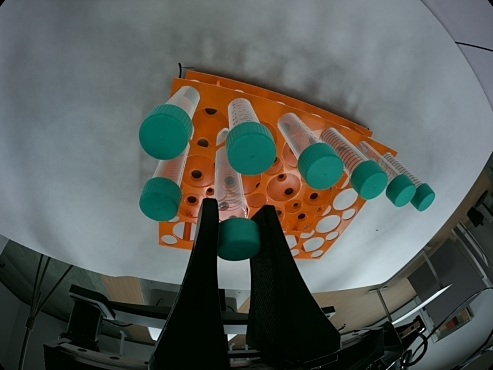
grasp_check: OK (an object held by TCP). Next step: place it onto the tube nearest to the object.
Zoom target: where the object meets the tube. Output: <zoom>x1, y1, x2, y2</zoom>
<zoom>180, 180, 280, 280</zoom>
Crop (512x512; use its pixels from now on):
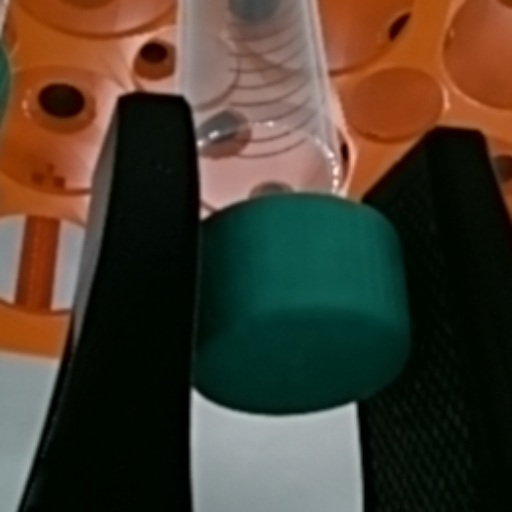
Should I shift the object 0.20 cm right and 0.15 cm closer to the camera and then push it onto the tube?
Not yet. That move goes the wrong way. Tilt the object's rear end 6° closer to the camera, pivoting on its leading end. Shift the object 0.20 cm left and 0.15 cm closer to the camera. Then slide it straight on.
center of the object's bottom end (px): (285, 262)
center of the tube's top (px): (258, 182)
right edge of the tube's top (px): (343, 176)
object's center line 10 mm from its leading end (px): (297, 355)
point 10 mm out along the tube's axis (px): (263, 260)
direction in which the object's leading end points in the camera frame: [-0.13, -0.67, 0.73]
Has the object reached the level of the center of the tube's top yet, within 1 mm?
no
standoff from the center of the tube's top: 0.91 cm
